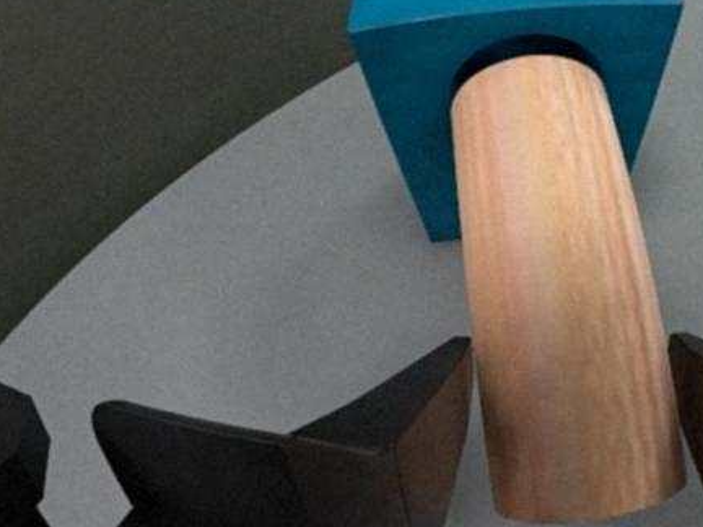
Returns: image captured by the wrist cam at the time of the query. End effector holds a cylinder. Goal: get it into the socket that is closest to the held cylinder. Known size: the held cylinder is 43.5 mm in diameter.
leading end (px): (528, 106)
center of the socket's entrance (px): (527, 94)
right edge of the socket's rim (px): (604, 81)
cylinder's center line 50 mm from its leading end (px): (558, 278)
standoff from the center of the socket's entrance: 4.6 mm
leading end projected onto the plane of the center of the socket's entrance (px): (526, 95)
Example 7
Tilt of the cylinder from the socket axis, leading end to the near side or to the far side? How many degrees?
near side, 5°
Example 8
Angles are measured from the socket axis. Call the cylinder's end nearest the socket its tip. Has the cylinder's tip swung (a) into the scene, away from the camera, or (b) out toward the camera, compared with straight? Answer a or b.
b
